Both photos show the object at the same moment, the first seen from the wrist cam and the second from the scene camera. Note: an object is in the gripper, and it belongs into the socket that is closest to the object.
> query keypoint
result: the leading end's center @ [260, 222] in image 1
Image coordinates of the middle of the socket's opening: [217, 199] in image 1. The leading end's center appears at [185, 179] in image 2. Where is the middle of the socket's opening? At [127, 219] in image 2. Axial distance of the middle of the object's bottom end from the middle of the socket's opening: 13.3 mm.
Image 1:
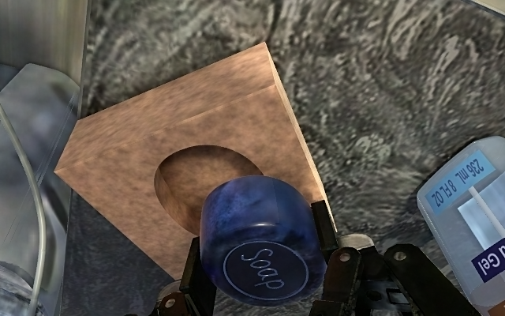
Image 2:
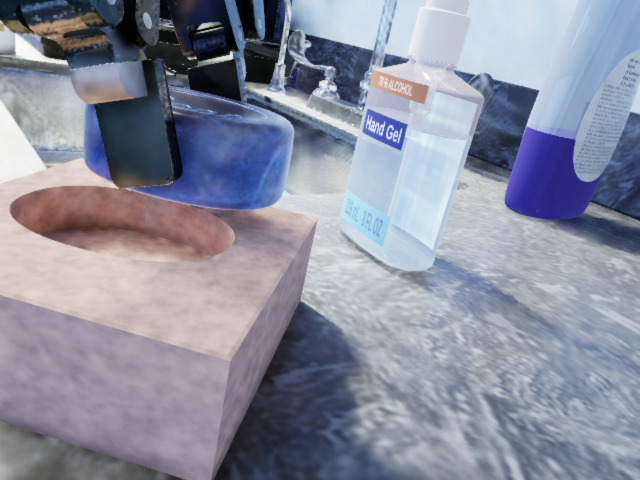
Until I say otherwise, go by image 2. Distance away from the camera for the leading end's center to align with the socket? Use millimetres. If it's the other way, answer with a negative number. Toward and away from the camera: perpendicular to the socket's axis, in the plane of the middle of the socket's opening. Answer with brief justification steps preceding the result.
Image 2: leading end at [185, 179], socket at [127, 219]
Image 1: leading end at [260, 222], socket at [217, 199]
Let g be the gap along the axis, d the offset away from image 2's camera, and s the offset to the right in image 2
s ≈ 19.0 mm
In image 2 it looks 16.3 mm out along the axis: 0.92 g + 0.38 d - 0.02 s = 16.3
In image 1 it looks 12.1 mm out along the axis: 0.75 g - 0.51 d + 0.42 s = 12.1
Solving: g = 13.4 mm, d = 11.6 mm
=> -11.6
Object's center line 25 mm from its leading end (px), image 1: [266, 265]
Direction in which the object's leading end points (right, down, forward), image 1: [-0.09, -0.67, 0.74]
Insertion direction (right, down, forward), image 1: [-0.08, -0.67, 0.74]
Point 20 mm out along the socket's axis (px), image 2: [130, 164]
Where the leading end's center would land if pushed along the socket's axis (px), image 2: [182, 212]
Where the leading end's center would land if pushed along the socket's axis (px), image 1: [258, 202]
